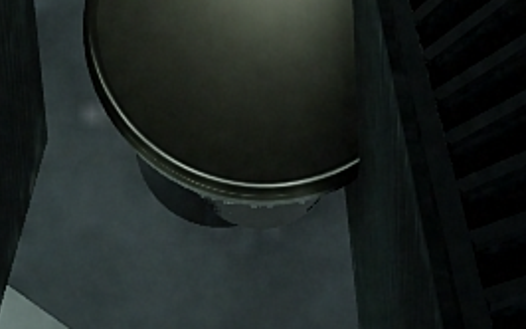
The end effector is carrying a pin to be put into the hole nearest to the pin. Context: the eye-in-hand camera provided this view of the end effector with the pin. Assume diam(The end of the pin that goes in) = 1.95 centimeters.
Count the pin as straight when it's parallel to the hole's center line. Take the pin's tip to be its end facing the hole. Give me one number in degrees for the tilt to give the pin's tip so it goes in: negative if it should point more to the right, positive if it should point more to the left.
+2°
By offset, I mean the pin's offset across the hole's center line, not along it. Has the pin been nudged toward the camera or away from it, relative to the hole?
Toward it
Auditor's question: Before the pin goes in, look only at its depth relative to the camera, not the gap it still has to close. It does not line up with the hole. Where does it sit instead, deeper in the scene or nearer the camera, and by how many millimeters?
Nearer the camera, 2 mm
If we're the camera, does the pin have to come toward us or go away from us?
away from us
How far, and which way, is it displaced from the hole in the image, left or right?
6 mm right
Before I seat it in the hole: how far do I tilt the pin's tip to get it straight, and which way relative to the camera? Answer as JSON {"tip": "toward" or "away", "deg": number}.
{"tip": "toward", "deg": 25}
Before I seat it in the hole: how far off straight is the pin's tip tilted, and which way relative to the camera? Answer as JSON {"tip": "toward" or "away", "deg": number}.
{"tip": "away", "deg": 25}
